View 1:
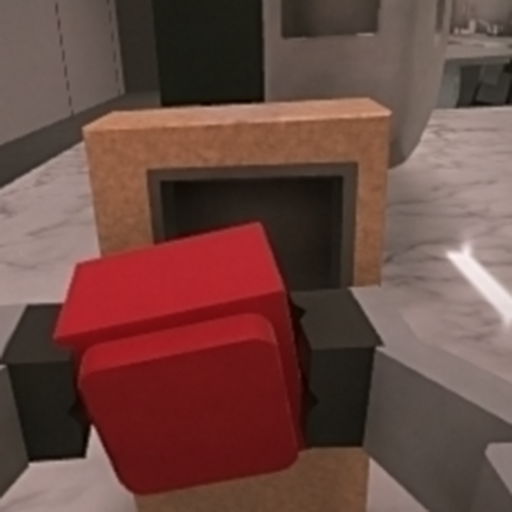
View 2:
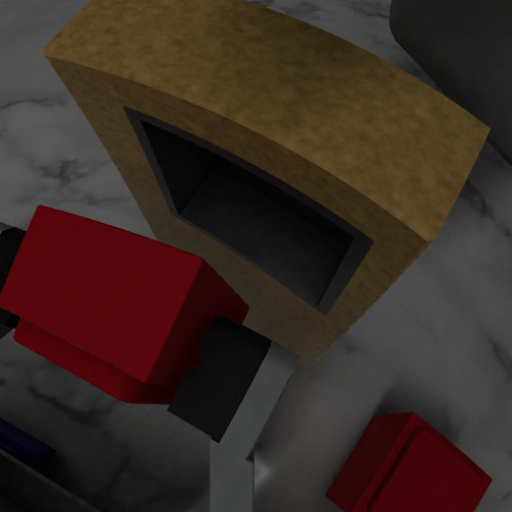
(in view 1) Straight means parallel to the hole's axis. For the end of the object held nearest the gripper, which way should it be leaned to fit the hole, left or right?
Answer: left
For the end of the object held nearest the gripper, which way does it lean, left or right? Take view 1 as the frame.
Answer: right
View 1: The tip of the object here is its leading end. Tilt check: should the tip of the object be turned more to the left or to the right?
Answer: right
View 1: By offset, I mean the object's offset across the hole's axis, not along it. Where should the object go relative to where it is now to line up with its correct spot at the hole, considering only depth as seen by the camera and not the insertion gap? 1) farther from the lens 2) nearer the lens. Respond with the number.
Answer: 2
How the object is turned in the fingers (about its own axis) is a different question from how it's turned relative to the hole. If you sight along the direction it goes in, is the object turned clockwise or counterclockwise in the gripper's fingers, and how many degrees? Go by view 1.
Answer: Counterclockwise, 11 degrees
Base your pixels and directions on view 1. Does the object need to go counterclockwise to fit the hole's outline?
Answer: No
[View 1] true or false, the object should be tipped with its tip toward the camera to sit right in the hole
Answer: false
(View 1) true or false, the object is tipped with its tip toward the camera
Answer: true
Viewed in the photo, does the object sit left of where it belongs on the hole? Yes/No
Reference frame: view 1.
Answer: Yes
